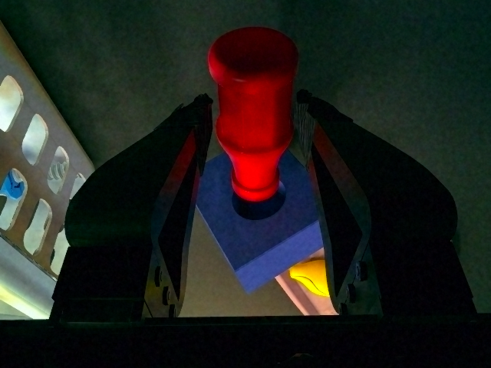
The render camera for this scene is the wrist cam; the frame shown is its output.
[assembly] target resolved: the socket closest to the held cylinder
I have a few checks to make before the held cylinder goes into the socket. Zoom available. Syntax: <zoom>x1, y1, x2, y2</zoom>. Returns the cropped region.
<zoom>110, 60, 330, 280</zoom>
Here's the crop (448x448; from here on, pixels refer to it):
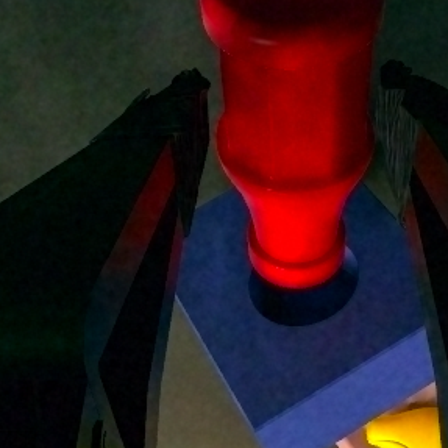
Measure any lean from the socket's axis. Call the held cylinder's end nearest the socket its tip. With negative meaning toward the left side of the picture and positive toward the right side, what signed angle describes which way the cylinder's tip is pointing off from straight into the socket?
-11°
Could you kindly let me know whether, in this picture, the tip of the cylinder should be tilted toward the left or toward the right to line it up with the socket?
The tip should be tilted toward the right.
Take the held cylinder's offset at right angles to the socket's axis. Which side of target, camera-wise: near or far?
Far.
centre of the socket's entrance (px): (302, 278)
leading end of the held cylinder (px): (296, 251)
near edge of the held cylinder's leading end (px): (309, 289)
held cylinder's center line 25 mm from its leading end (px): (295, 181)
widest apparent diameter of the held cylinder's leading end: 95 px
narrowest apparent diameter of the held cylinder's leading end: 75 px
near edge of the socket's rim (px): (318, 322)
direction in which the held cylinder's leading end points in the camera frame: [0.03, 0.61, 0.79]
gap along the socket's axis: 8.9 mm
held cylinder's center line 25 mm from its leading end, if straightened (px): (272, 183)
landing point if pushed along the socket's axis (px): (304, 273)
